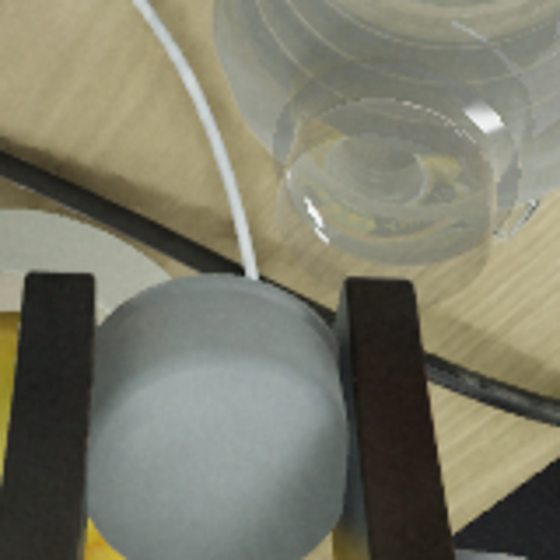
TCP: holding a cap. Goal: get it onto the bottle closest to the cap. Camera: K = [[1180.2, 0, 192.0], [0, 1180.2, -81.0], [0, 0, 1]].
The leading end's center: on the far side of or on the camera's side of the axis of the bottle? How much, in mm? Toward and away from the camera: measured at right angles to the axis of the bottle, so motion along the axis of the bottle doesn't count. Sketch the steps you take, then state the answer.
Leading end at (212, 395), bottle at (389, 185)
Gap along the axis ≈ 29.5 mm
Pushed straight on, it lands at (268, 216)
Its miss has a component of 63.0 px away from the camera
Scale that way ≈ 6.29 px/mm
Offset = 63.0 / 6.29 = 10.0 mm
=> Far side, 10.0 mm

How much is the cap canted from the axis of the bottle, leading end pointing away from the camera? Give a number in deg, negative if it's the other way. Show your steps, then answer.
If it were straight, the cap would be seen about 50° from end-on
It's seen about 37° from end-on
Its tail end leans 50 - 37 = 13° towards the camera, so its leading end points away from the camera
=> 13

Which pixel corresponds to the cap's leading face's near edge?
(232, 272)

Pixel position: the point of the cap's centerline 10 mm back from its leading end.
(215, 461)

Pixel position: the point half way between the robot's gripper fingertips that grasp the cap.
(213, 328)

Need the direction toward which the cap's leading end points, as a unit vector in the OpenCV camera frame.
[-0.01, -0.25, 0.97]
